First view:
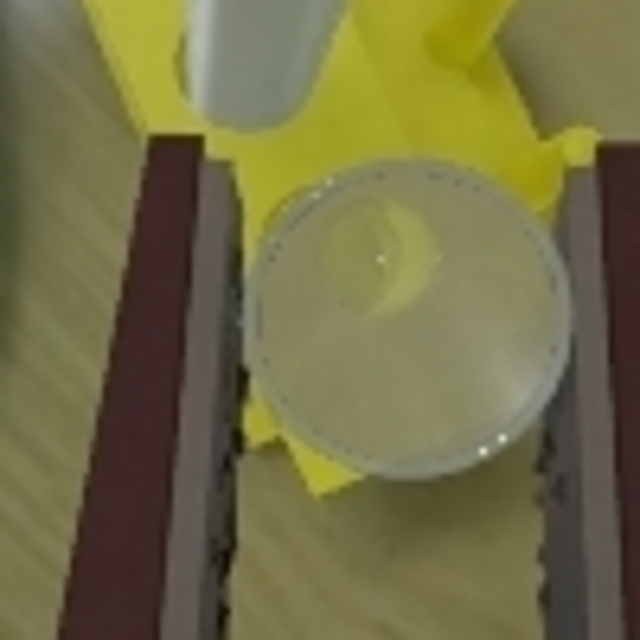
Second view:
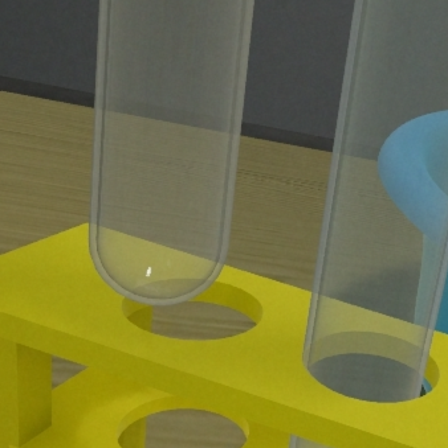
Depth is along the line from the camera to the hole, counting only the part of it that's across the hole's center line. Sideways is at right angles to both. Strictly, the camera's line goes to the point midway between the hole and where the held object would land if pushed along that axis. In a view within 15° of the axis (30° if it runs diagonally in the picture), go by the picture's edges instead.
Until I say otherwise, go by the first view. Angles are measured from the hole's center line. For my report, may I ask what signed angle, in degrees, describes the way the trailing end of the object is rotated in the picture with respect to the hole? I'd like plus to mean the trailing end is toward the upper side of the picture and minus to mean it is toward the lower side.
-5°
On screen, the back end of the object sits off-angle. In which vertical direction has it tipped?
Down
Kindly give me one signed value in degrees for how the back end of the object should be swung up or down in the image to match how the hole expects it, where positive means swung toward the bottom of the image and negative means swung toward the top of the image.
-5°
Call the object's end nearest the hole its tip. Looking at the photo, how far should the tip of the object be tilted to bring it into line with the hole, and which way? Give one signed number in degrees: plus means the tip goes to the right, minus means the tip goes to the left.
-4°
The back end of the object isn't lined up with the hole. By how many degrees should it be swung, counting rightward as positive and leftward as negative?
+4°
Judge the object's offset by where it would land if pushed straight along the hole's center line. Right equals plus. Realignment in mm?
-6.5 mm
